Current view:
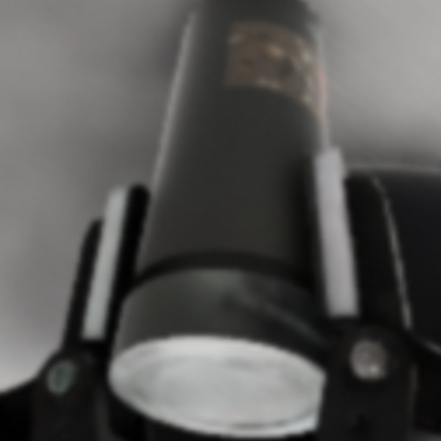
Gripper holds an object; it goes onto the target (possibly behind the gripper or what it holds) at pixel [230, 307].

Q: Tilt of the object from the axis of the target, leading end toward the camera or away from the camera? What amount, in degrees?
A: 0°
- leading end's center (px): (228, 327)
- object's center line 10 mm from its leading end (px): (223, 380)
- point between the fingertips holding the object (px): (234, 184)
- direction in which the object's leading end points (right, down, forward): [0.12, -0.73, 0.68]
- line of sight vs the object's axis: 64°
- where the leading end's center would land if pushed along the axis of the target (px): (230, 303)
